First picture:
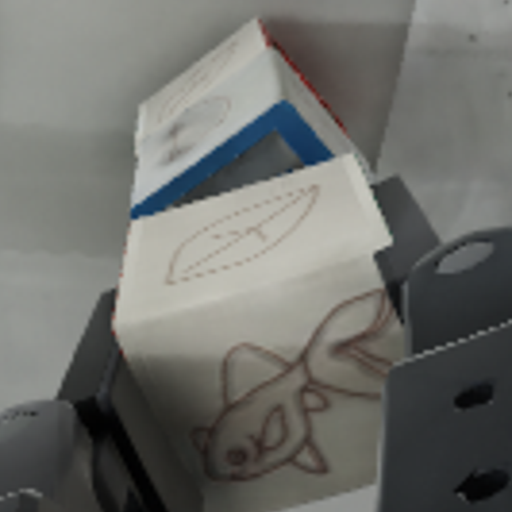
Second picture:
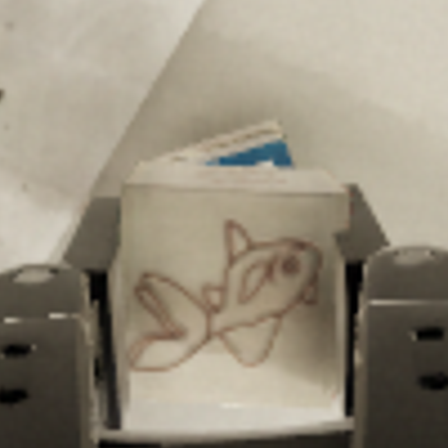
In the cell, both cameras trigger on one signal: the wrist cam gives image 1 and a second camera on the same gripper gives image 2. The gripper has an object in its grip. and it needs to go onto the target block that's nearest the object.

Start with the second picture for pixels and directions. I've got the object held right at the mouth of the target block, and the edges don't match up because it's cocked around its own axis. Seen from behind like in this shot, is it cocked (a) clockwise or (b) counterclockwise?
a
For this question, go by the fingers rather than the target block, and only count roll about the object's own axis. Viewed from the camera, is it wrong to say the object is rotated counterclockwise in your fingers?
Yes
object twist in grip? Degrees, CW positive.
+6°
